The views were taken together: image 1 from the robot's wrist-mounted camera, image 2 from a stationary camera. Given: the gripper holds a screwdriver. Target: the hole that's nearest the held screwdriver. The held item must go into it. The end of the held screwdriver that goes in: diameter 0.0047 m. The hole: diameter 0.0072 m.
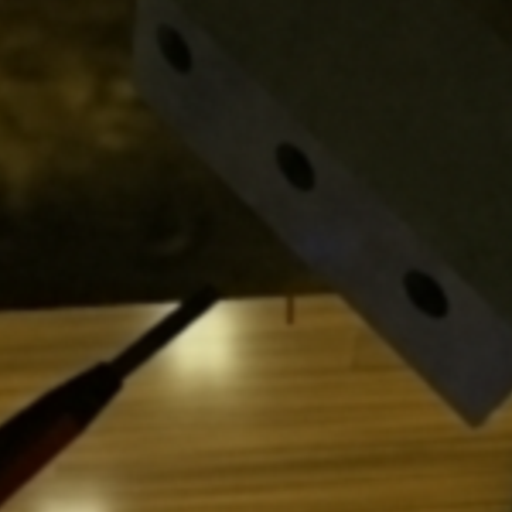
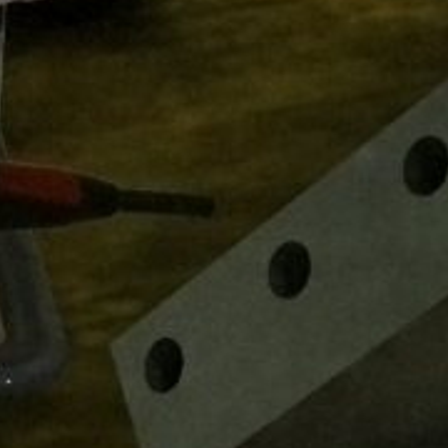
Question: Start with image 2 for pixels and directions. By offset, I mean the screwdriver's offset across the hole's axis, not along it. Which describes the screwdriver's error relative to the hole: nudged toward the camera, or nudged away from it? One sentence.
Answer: It's nudged toward the camera.

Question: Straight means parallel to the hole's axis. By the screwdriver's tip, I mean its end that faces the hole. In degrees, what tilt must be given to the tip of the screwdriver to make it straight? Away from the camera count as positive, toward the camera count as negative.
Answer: -4°

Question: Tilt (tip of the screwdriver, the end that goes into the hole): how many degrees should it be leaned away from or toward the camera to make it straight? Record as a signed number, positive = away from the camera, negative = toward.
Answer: -4°

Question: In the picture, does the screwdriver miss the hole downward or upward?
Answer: It misses upward in the picture.

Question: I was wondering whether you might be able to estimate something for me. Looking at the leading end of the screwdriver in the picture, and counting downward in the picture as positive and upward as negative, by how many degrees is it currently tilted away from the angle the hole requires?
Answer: -6°

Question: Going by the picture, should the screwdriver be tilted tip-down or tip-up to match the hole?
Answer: tip-down
